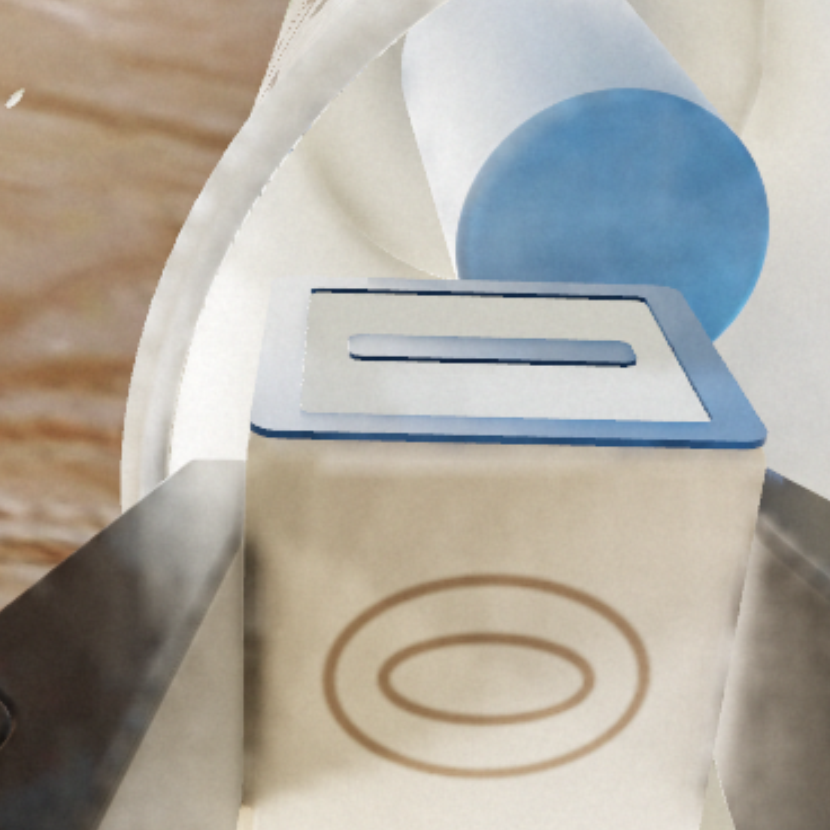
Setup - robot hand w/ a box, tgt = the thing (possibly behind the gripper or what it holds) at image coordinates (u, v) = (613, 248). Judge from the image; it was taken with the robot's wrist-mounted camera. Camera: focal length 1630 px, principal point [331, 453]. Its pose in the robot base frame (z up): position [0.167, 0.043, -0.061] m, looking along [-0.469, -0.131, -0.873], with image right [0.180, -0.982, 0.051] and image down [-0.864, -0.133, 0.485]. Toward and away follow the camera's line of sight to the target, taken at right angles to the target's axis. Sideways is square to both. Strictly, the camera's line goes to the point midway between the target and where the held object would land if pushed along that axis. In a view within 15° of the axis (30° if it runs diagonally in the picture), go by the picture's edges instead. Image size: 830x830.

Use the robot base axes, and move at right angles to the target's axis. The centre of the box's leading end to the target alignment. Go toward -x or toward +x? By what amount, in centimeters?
0.74 cm +x

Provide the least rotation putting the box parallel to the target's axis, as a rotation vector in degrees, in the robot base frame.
[2, -3, 0]

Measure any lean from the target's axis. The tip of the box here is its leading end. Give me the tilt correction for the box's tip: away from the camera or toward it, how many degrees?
Toward the camera, 3°

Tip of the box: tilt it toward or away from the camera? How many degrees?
Toward, 3°

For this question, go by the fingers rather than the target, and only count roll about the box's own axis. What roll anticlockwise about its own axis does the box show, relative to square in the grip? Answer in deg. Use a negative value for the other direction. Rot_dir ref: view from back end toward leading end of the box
-1

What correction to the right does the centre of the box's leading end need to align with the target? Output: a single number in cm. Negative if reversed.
1.86
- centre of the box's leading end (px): [457, 470]
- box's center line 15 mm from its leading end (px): [476, 570]
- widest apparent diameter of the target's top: 325 px
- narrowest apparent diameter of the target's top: 290 px
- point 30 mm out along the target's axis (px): [692, 395]
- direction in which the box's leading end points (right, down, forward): [-0.02, -0.44, 0.90]
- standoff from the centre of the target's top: 3.34 cm
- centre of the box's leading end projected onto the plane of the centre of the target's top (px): [415, 293]
